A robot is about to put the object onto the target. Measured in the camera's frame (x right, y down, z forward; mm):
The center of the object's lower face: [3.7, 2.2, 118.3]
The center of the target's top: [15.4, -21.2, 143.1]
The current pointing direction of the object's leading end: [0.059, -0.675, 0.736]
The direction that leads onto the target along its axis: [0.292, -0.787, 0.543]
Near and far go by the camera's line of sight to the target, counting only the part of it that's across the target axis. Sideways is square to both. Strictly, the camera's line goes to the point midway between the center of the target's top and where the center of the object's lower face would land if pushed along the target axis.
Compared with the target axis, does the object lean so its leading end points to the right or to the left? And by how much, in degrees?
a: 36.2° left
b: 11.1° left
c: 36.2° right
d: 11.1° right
b
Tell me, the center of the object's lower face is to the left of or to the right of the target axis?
Left
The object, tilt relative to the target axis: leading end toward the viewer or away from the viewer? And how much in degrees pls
14.9° away
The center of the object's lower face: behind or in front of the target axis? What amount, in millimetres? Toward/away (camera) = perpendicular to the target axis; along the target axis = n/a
6.9 mm in front
